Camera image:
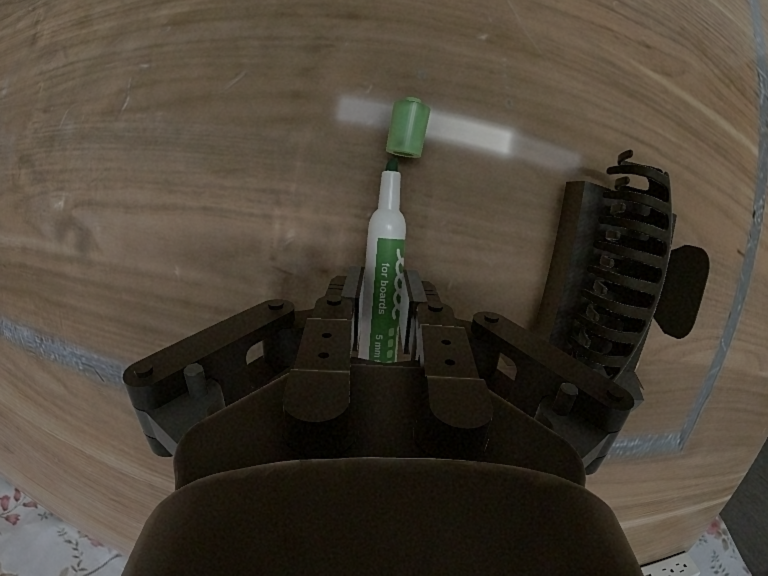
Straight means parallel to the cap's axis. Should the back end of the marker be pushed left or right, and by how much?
Left, 6°
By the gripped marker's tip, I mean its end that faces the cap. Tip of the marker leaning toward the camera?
No
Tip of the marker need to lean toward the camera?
Yes
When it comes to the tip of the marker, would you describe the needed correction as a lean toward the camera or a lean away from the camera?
Toward
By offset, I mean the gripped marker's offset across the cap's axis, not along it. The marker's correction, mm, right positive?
3.5 mm
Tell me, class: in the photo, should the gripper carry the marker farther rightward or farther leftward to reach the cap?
It should carry it farther rightward.
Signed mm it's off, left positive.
3.5 mm
